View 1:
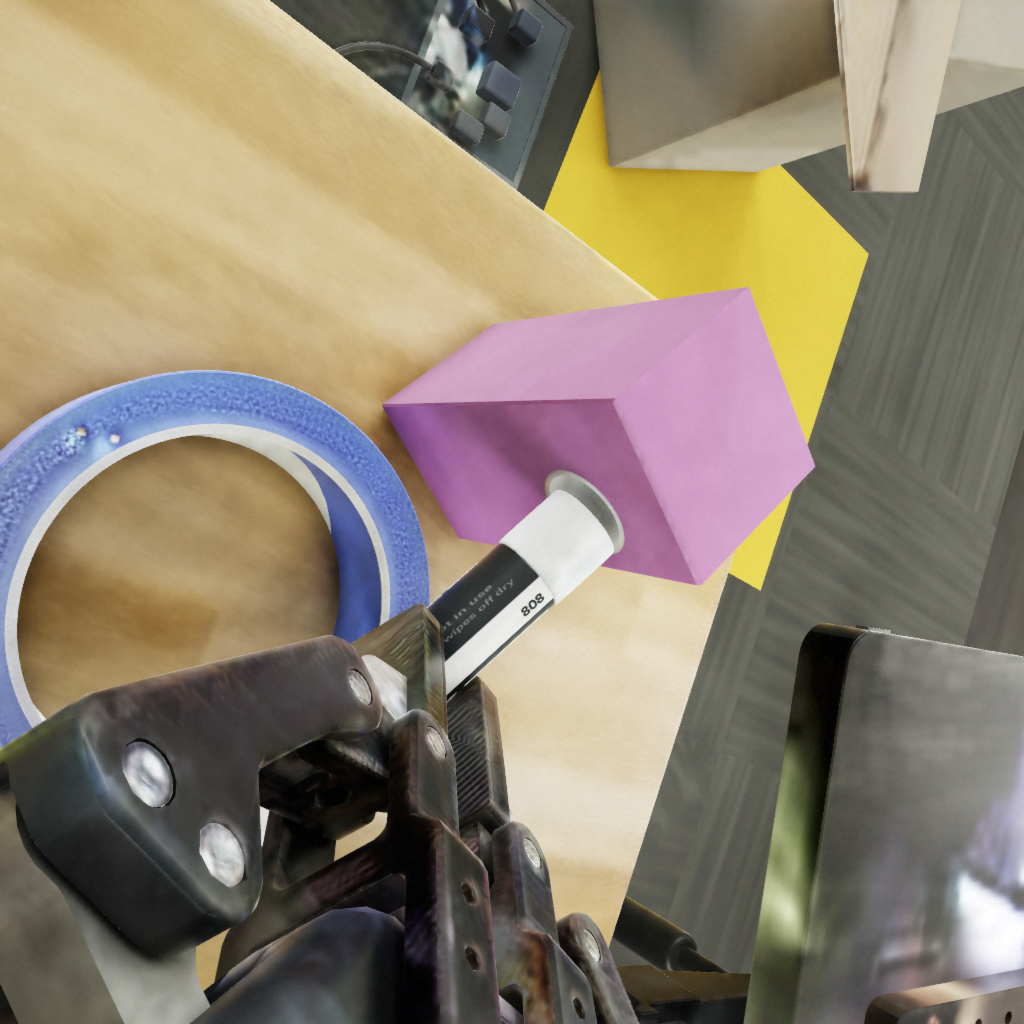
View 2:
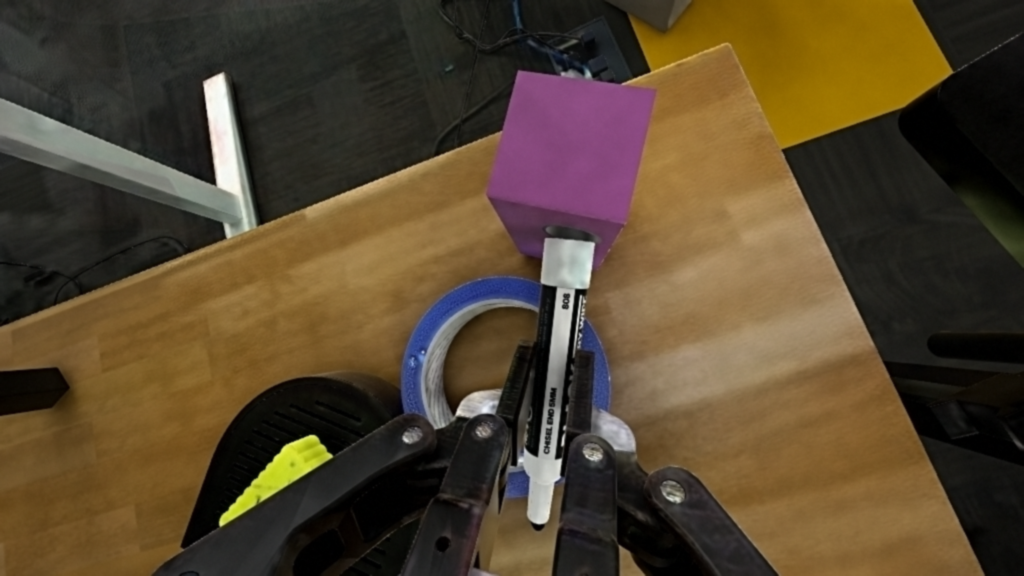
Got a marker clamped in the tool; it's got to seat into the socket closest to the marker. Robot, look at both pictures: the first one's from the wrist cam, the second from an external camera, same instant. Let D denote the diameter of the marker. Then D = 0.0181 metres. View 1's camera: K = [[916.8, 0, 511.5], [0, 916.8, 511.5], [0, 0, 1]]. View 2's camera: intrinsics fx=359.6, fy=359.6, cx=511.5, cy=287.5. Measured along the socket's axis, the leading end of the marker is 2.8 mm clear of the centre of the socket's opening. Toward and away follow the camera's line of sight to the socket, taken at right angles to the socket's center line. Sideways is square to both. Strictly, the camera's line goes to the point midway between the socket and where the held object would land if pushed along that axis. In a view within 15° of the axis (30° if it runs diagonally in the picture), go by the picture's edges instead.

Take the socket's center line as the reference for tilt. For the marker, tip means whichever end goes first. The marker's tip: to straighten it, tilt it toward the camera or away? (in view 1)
Away, by 14°.
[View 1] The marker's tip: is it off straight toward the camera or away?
Toward, by 14°.
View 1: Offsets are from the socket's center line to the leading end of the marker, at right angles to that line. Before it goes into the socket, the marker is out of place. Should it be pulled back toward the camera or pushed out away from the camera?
Pushed out
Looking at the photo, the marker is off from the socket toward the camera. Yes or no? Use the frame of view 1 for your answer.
Yes
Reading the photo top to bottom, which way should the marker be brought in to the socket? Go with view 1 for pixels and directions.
Toward the top
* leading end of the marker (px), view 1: [584, 521]
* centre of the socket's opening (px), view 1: [583, 513]
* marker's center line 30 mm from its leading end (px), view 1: [480, 615]
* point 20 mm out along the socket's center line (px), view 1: [521, 569]
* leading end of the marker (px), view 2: [569, 240]
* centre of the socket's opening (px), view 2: [571, 235]
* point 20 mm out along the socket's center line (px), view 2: [559, 286]
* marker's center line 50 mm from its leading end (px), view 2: [554, 371]
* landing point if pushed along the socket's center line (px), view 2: [571, 232]
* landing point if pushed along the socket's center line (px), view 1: [593, 513]
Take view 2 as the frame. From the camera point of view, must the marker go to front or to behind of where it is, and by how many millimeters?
To behind, 3.3 mm
